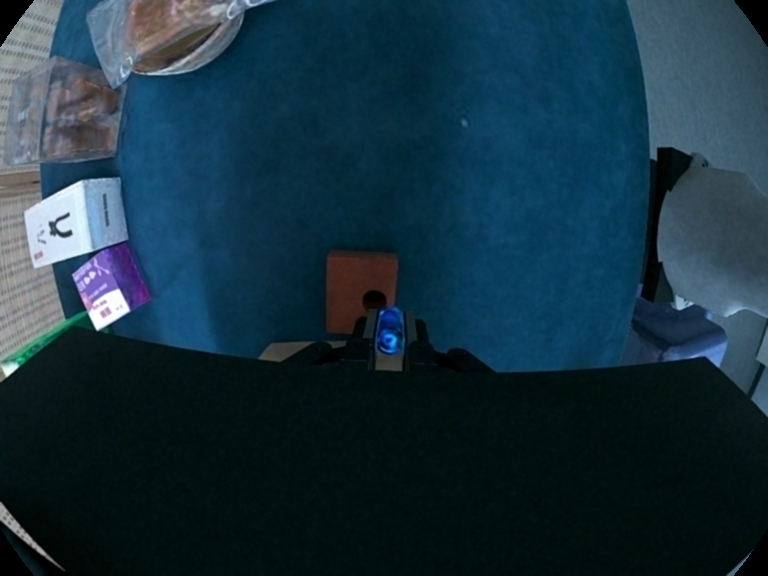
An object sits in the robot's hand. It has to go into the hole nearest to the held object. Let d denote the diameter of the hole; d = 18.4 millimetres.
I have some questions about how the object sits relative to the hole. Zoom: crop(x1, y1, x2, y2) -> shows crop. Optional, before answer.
crop(340, 260, 450, 370)
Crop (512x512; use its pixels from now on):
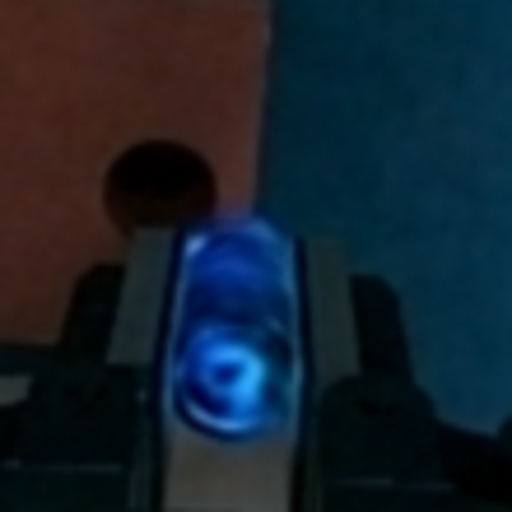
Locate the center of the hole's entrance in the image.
(159, 194)
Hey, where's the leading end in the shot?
(237, 270)
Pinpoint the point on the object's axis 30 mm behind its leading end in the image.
(234, 352)
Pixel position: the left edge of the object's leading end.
(177, 274)
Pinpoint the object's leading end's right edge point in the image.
(297, 266)
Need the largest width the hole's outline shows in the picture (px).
116 px
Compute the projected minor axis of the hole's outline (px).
107 px
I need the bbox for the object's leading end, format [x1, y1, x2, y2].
[177, 213, 297, 326]
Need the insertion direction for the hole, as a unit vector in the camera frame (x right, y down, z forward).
[-0.04, -0.31, 0.95]
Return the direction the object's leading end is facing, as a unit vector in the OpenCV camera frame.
[0.04, -0.25, 0.97]
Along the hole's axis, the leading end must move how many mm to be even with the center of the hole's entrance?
25.2 mm
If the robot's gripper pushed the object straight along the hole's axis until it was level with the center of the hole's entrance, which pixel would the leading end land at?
(228, 207)
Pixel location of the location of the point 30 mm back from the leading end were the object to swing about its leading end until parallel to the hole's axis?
(251, 365)
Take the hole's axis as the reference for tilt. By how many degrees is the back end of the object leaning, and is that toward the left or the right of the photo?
3.8°, toward the left.
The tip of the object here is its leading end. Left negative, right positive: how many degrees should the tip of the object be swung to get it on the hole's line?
-3.8°
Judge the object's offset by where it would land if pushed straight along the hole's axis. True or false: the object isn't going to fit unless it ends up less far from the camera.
True
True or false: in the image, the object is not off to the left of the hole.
True
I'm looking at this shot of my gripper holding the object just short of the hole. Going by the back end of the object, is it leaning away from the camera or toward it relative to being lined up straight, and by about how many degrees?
Toward the camera, 3.8°
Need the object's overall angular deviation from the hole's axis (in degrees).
5.4°
